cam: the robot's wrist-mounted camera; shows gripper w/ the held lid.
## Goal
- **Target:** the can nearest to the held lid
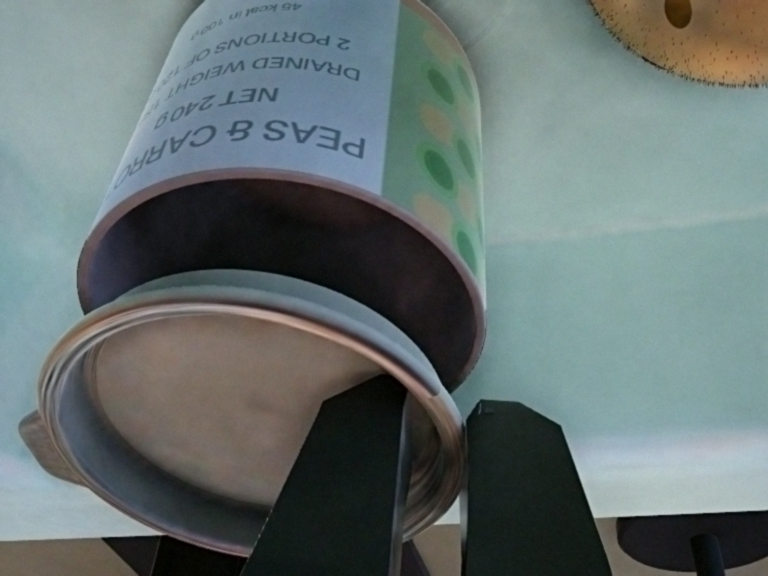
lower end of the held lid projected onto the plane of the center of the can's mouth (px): (271, 369)
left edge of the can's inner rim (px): (86, 291)
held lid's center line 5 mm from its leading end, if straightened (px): (259, 432)
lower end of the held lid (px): (264, 405)
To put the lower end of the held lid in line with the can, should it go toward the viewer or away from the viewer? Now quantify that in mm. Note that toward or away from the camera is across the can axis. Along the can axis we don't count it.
toward, 11.5 mm
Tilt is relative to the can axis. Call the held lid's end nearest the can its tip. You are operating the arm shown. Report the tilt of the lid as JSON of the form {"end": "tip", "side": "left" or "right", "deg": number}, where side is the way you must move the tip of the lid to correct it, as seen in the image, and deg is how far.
{"end": "tip", "side": "left", "deg": 3}
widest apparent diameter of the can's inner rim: 389 px
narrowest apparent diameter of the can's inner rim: 244 px
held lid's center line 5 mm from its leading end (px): (258, 430)
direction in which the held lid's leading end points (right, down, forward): [0.09, -0.67, 0.73]
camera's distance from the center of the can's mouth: 12.6 cm
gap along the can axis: 7.2 mm
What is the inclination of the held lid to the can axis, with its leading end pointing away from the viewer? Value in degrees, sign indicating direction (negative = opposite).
5
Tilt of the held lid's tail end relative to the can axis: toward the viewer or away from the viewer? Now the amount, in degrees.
toward, 5 deg
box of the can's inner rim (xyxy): [87, 180, 473, 430]
